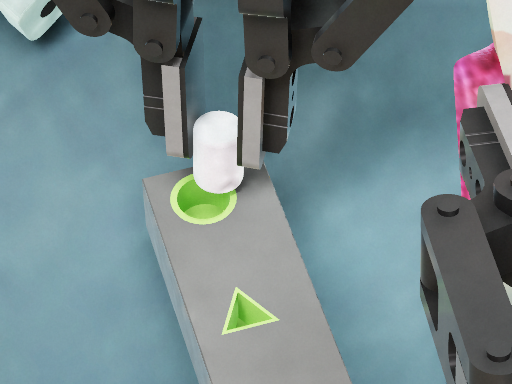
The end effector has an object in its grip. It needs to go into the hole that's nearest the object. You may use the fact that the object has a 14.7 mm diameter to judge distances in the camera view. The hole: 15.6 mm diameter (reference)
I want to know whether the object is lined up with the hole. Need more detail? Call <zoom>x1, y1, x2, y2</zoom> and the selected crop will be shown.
<zoom>120, 60, 290, 230</zoom>
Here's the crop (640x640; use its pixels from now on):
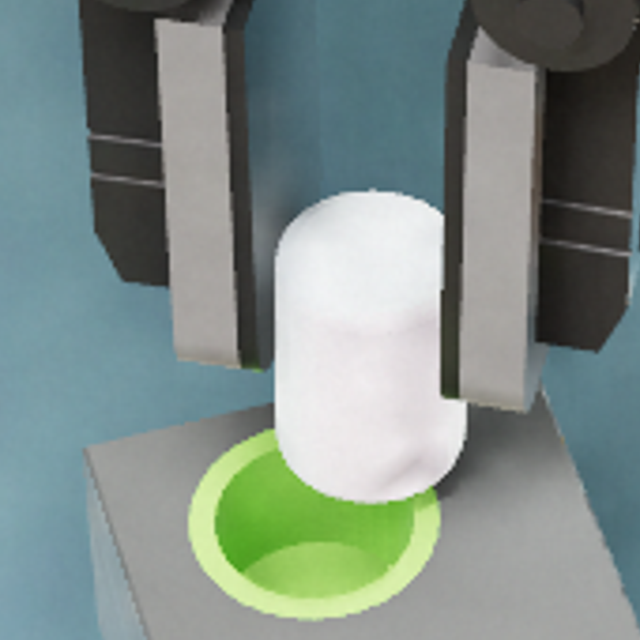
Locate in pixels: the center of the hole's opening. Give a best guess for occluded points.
[314, 519]
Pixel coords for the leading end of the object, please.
[370, 441]
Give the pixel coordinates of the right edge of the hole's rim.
[414, 515]
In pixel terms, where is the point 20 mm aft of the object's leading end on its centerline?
[371, 262]
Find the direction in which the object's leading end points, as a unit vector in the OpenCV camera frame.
[-0.02, 0.68, 0.73]
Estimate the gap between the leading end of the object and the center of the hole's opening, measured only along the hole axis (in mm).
2.0 mm
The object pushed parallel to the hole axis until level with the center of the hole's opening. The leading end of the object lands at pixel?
[371, 457]
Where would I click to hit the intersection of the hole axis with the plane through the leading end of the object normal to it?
[313, 503]
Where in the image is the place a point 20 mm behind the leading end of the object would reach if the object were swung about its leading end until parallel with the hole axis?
[363, 275]
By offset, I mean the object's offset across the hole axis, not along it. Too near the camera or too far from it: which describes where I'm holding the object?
Too far from it.
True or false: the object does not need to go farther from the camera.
True
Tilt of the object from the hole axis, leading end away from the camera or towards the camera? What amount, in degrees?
towards, 4°
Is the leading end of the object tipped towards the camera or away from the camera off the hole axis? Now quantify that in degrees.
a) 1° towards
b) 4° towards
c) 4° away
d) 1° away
b
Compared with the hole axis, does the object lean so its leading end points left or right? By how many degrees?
left, 2°
